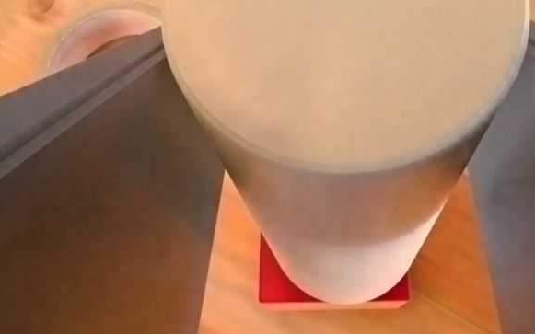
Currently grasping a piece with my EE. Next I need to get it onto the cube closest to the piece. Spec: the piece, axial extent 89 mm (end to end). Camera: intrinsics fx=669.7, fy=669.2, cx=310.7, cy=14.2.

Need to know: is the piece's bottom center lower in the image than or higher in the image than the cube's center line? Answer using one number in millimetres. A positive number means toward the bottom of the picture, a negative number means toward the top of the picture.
0.2
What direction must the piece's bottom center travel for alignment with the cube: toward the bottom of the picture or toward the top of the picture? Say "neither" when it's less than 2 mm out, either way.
neither
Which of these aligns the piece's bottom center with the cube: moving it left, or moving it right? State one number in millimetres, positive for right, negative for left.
-2.3
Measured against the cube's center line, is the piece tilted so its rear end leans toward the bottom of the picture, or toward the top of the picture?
up
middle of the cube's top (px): (332, 225)
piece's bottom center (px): (344, 224)
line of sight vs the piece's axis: 11°
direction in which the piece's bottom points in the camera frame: [0.04, 0.48, 0.88]
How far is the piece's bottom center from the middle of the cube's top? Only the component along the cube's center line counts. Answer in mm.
Hard to tell from nearly end-on: about 0 to 7 mm. A look from the side would settle it.
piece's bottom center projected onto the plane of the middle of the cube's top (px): (344, 226)
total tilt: 2°
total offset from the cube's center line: 2.3 mm
